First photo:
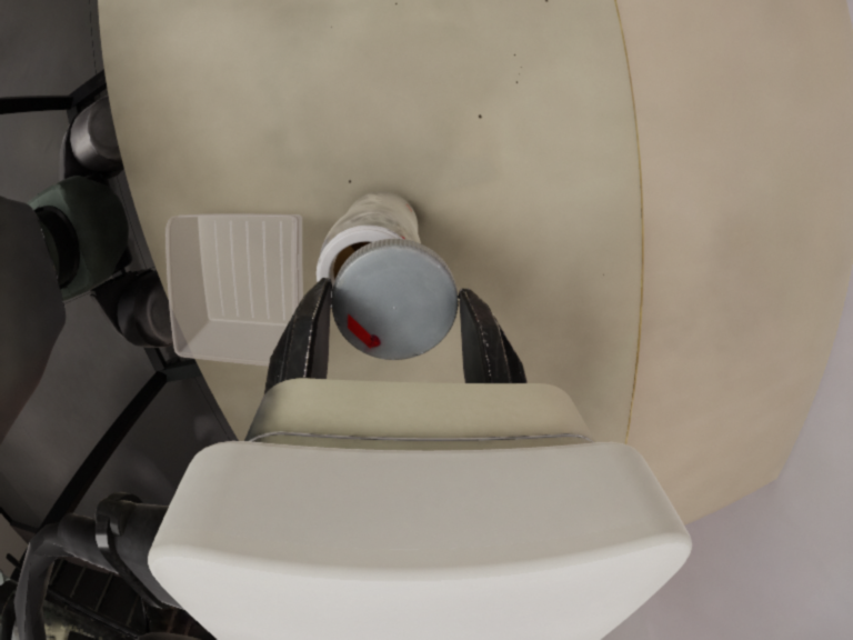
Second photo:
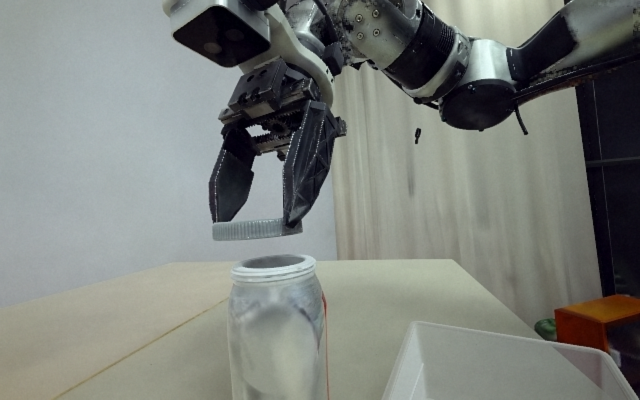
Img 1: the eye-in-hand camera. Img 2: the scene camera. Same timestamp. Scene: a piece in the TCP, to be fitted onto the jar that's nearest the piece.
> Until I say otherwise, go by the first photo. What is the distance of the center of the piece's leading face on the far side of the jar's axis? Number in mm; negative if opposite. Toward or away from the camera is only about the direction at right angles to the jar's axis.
1.5
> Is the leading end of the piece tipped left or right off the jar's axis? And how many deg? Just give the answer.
left, 1.2°
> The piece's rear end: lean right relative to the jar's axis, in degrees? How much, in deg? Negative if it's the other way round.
1.2
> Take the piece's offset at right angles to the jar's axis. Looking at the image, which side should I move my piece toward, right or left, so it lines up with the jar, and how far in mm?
Left, 13.3 mm
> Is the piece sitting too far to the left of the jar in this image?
No
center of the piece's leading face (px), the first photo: (394, 298)
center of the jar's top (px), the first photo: (366, 278)
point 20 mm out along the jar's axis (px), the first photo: (361, 295)
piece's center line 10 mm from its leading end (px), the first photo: (394, 308)
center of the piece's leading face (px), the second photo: (259, 235)
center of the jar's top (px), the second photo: (274, 261)
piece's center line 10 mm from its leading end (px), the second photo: (258, 218)
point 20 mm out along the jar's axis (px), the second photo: (272, 224)
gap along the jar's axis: 13.3 mm
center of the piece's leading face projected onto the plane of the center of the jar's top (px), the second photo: (260, 258)
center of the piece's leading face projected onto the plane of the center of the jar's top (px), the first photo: (395, 286)
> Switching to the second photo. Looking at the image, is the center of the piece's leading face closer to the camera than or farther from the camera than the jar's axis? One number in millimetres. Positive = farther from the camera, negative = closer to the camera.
11.1
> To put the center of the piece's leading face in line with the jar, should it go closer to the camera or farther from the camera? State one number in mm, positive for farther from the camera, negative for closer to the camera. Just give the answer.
-11.1
